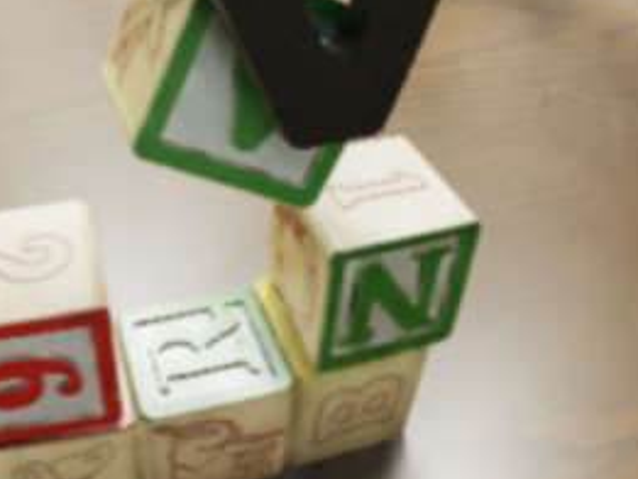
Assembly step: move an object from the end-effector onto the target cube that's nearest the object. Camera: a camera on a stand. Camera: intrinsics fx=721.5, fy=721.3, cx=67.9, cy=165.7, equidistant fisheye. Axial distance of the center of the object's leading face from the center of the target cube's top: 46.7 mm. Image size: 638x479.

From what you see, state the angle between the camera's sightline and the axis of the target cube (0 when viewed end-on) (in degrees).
42
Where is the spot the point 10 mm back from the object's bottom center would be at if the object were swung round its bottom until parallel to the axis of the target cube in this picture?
(194, 87)
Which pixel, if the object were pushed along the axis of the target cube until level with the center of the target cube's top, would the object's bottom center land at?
(202, 348)
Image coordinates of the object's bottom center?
(197, 144)
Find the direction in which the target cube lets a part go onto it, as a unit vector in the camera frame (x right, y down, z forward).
[0.13, 0.84, 0.53]
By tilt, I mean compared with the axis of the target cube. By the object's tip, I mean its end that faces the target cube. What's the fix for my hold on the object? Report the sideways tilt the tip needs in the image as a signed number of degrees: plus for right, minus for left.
26°
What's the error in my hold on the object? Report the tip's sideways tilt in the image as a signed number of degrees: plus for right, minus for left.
-26°
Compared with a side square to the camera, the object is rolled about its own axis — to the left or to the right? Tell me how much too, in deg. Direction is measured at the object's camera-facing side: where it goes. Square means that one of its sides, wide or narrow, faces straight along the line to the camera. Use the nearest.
24° right
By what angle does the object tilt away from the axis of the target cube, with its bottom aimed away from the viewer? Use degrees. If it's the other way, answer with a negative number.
-14
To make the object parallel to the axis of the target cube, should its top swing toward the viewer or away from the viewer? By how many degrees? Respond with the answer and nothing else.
14° toward
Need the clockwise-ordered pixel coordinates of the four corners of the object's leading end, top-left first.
(96, 84), (246, 134), (310, 214), (128, 157)
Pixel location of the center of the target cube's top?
(201, 347)
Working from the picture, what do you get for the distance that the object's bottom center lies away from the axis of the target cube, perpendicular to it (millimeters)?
0.5
